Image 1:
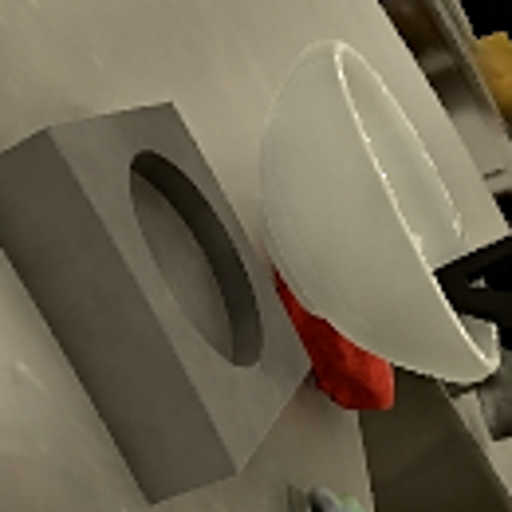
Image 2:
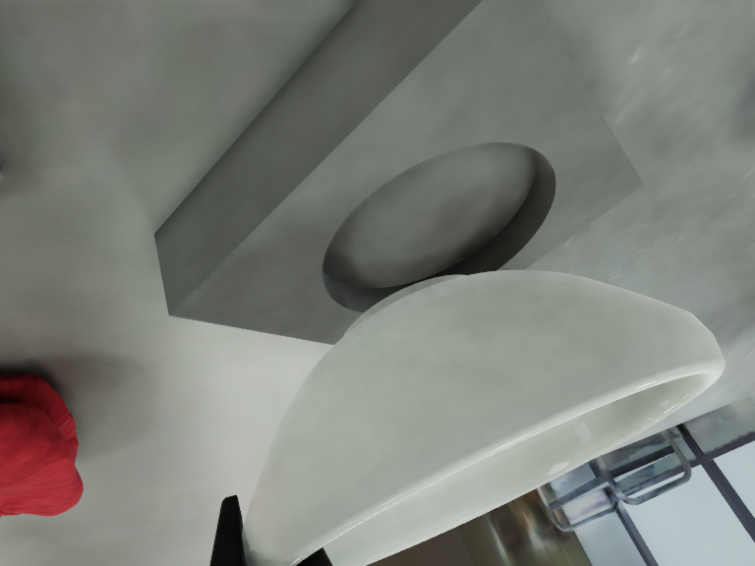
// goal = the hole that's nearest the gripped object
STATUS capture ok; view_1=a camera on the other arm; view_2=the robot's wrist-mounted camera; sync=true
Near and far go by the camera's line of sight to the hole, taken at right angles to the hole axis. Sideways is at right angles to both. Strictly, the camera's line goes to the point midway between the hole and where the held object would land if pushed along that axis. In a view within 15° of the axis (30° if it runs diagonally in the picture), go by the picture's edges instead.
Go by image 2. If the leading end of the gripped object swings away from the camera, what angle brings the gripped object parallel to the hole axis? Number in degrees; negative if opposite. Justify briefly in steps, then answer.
Leading end at (413, 324)
50 mm back along its center line: (494, 486)
If it were straight, that would be at (490, 488)
The difference has a component of 0.2 px away from the camera
At about 0.5 px/mm, that's 0.2 / 0.5 = 0.4 mm
Its rear end leans asin(0.4 / 50) = 0° that way
So: 0

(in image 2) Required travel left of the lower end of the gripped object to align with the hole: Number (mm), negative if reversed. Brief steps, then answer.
Leading end at (413, 324), hole at (441, 242)
Gap along the axis ≈ 24.6 mm
Pushed straight in, it lands at (384, 262)
Its miss has a component of 59.8 px left
Scale that way ≈ 3.05 px/mm
Offset = 59.8 / 3.05 = 19.6 mm
So: -19.6

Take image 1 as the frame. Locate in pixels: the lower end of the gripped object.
(291, 254)

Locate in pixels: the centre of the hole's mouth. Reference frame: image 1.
(200, 257)

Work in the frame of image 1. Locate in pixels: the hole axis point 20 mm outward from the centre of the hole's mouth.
(252, 234)

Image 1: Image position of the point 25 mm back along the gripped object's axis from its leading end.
(356, 227)

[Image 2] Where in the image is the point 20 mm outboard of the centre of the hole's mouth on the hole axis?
(468, 290)

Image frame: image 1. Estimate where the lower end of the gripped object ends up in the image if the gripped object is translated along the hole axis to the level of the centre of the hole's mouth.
(229, 279)

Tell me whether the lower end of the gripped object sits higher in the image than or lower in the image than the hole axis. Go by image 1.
Lower

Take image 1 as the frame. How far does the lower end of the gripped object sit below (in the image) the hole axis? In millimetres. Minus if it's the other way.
11.2

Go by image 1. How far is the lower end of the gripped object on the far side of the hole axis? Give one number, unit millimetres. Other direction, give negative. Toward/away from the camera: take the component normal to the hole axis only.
17.0

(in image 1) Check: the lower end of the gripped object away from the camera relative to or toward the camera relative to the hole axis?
Away
